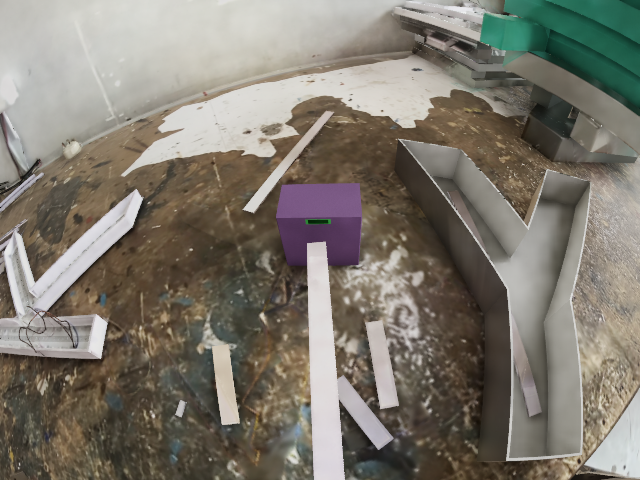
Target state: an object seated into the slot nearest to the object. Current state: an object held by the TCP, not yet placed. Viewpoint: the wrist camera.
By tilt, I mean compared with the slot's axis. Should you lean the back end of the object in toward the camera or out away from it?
away

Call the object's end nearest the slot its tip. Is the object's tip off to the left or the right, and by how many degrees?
The left, 4°

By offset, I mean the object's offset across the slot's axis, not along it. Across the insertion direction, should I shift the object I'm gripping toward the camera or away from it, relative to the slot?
I should shift it toward the camera.

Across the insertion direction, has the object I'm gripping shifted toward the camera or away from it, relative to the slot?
It has shifted away from the camera.

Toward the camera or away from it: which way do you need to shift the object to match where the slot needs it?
Toward
